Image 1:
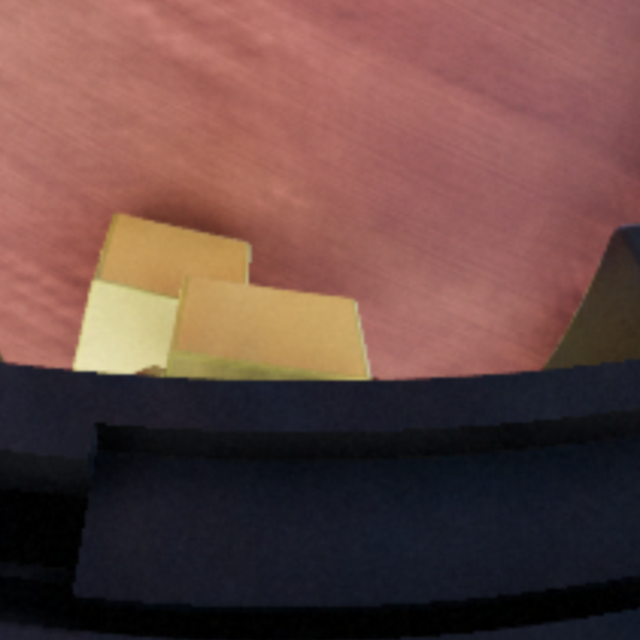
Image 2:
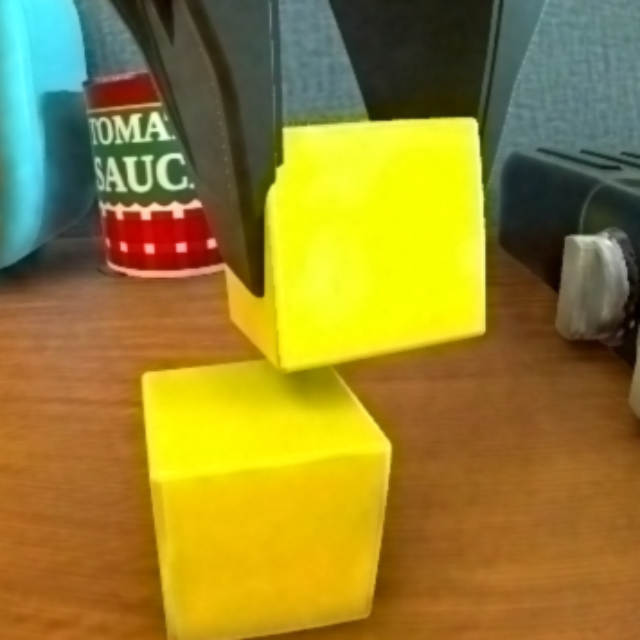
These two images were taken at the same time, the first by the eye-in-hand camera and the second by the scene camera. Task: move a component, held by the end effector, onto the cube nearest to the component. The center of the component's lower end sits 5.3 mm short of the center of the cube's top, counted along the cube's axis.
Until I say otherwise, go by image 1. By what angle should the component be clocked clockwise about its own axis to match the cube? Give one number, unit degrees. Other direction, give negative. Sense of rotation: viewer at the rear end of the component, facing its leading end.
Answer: 3.7
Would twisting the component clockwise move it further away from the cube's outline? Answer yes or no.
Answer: No
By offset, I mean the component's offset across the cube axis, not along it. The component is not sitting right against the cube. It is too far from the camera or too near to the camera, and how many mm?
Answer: Too near to the camera, by 6.8 mm.
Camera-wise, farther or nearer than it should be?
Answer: Nearer
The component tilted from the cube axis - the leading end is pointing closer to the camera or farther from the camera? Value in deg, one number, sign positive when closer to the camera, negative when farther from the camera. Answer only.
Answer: -5.7
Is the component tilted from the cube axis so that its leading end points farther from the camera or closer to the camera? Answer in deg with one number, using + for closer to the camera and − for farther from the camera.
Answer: -5.7
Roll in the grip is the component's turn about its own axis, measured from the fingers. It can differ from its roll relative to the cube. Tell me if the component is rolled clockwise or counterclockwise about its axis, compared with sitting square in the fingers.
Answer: clockwise
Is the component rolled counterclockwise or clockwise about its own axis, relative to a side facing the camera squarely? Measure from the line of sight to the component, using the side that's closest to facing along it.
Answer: clockwise
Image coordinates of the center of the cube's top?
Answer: (154, 359)
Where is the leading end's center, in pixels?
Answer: (255, 354)
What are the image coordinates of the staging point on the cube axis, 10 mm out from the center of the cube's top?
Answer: (149, 390)
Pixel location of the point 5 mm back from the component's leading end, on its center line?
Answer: (255, 368)
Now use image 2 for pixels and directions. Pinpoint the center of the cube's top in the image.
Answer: (252, 403)
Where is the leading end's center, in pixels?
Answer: (348, 328)
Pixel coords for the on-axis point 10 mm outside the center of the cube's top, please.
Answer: (249, 333)
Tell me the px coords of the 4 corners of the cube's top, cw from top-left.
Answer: (138, 370), (322, 350), (397, 443), (148, 478)
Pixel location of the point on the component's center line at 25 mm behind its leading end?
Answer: (336, 157)
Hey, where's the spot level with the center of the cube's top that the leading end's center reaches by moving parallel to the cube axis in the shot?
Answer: (348, 361)
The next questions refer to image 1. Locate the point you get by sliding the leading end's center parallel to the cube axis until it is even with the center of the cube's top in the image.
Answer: (255, 339)
